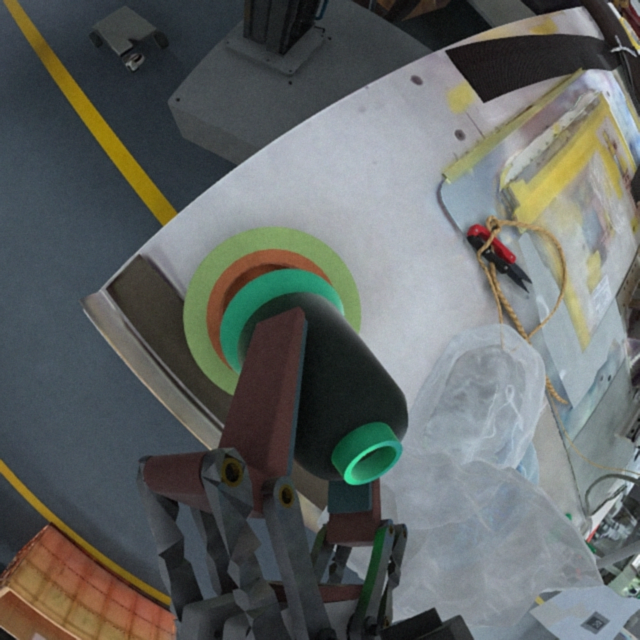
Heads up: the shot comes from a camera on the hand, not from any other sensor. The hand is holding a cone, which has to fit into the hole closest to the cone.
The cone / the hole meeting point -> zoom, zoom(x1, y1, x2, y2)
zoom(60, 150, 430, 520)
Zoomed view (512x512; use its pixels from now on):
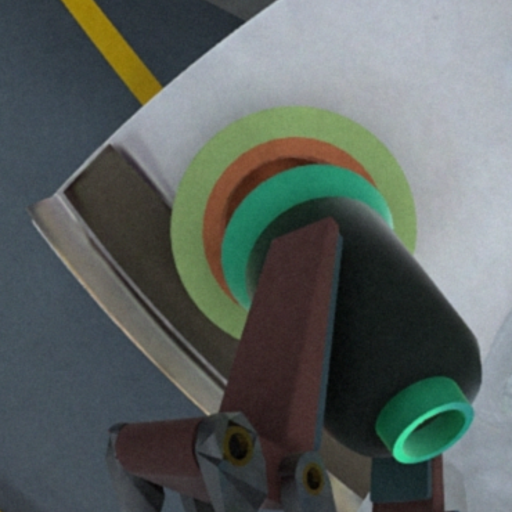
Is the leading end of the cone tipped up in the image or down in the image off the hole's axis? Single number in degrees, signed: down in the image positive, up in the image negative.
-21
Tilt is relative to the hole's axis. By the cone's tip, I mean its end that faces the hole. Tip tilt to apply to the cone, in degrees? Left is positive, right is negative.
-11°
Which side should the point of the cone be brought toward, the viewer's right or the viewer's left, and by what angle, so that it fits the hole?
The viewer's right, 11°
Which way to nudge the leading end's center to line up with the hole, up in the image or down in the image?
Up
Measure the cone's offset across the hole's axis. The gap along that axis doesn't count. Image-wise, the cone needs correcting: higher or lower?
Higher
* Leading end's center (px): [309, 250]
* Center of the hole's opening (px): [296, 232]
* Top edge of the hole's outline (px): [295, 154]
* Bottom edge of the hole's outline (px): [298, 308]
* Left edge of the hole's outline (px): [218, 235]
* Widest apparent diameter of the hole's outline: 154 px
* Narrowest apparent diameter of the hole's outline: 150 px
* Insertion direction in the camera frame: [-0.21, -0.13, 0.97]
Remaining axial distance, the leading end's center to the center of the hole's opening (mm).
Can't tell exactly from nearly end-on: roughly 13 to 34 mm. A side view would settle it.
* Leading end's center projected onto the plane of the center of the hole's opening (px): [302, 239]
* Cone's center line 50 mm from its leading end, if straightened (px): [328, 278]
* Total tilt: 24 degrees
